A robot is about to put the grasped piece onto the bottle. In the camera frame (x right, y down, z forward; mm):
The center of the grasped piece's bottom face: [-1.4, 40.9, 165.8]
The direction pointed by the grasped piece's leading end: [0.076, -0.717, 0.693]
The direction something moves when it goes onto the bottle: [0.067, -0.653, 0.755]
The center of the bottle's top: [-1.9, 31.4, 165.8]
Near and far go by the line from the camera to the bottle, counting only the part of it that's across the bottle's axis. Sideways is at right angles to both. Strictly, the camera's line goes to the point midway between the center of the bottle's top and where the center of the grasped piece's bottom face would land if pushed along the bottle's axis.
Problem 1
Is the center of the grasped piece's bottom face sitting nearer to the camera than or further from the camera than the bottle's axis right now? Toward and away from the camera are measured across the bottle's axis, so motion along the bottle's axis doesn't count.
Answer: Further
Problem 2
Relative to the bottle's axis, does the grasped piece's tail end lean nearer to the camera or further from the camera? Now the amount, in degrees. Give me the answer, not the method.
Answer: Further, 5°
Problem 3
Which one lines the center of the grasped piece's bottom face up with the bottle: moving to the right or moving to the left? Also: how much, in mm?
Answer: Left, 1.3 mm
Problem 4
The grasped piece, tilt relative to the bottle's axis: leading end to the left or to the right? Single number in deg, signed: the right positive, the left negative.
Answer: 0
